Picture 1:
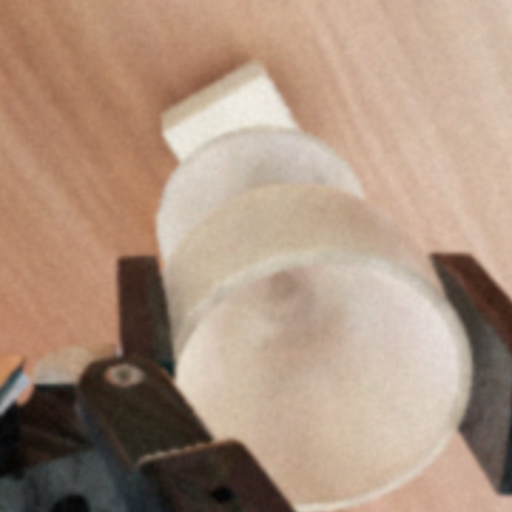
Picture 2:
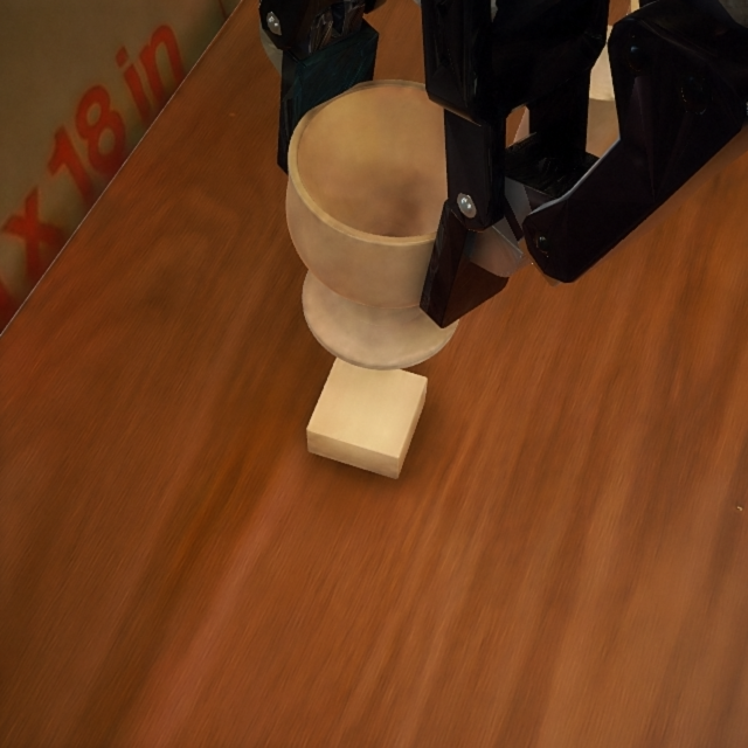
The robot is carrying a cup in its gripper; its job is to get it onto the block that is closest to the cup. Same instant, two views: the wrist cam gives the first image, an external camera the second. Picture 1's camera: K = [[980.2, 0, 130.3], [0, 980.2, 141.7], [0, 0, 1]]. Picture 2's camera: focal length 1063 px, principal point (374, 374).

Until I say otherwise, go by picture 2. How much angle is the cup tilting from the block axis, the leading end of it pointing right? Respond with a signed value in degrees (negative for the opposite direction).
-1
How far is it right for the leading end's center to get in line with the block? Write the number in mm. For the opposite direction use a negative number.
-2.2
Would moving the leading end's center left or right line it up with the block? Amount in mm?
Left, 2.2 mm
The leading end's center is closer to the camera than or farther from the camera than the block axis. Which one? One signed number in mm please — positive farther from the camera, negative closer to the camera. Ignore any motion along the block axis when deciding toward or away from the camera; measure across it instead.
+4.1
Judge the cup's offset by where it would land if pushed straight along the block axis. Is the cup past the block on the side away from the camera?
Yes
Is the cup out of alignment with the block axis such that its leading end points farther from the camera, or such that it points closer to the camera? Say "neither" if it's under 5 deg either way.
neither
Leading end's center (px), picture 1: (259, 218)
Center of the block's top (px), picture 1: (241, 151)
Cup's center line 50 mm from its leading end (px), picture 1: (307, 361)
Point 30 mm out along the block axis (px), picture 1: (255, 203)
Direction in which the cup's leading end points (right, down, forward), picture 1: [-0.03, -0.37, 0.93]
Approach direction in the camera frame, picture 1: [0.00, -0.37, 0.93]
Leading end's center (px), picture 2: (381, 303)
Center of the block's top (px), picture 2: (368, 402)
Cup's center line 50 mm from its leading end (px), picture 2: (393, 180)
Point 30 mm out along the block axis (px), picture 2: (370, 349)
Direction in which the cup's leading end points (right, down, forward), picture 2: [-0.05, 0.49, 0.87]
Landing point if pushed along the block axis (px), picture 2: (376, 391)
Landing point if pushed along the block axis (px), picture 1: (235, 135)
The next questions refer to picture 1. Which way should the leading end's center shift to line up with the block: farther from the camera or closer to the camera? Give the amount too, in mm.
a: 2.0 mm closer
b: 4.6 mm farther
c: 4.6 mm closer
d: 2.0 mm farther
b
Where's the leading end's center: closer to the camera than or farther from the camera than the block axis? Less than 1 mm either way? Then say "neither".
Closer
